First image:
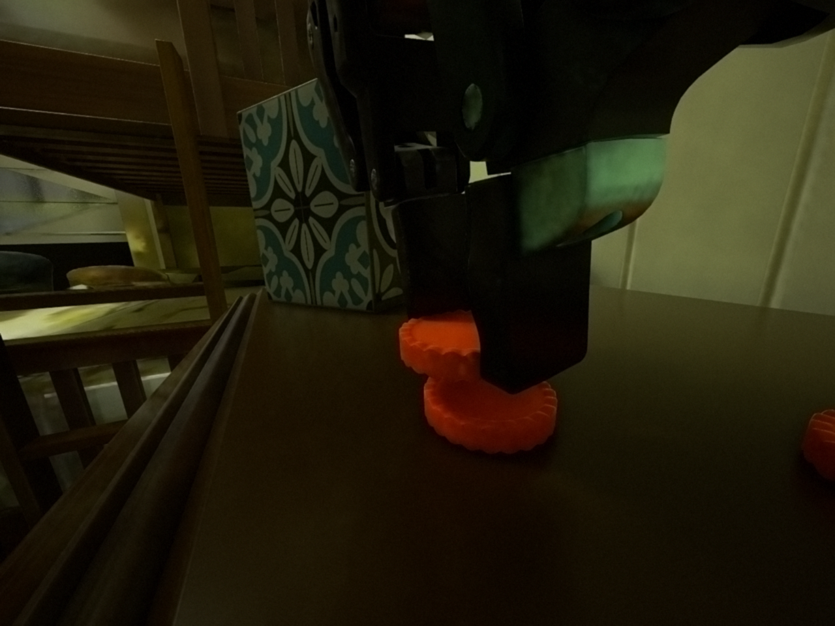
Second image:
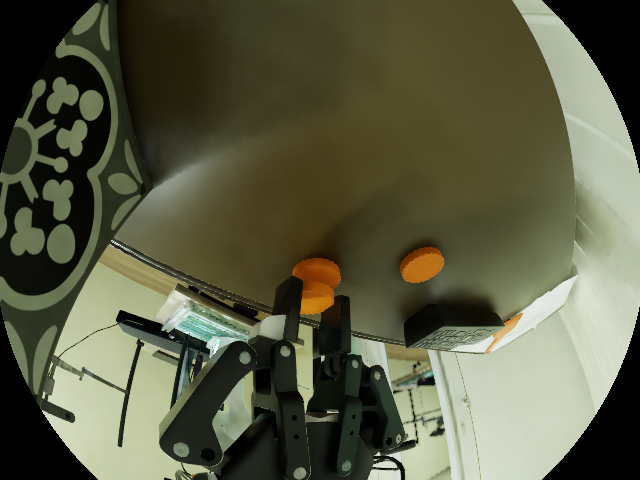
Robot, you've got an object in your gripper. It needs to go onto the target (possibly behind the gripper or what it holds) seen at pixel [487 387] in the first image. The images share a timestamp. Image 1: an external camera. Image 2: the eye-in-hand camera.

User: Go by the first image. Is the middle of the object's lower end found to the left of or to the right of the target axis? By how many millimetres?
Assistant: 5.6 mm left
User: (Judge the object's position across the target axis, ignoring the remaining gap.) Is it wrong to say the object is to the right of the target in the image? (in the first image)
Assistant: Yes
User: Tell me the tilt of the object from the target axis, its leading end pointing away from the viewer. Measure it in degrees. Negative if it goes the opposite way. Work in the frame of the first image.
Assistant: 1
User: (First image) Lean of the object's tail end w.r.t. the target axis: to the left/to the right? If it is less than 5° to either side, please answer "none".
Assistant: none
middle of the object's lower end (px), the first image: [465, 351]
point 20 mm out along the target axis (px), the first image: [489, 310]
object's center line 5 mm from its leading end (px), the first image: [464, 332]
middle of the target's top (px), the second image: [316, 281]
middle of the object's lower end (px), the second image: [308, 294]
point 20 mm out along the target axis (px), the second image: [317, 307]
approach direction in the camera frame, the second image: [-0.04, -0.69, 0.73]
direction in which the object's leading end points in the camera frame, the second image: [-0.03, -0.70, 0.71]
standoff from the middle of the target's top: 9.3 mm
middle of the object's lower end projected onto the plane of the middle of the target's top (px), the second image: [308, 282]
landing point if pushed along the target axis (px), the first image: [465, 385]
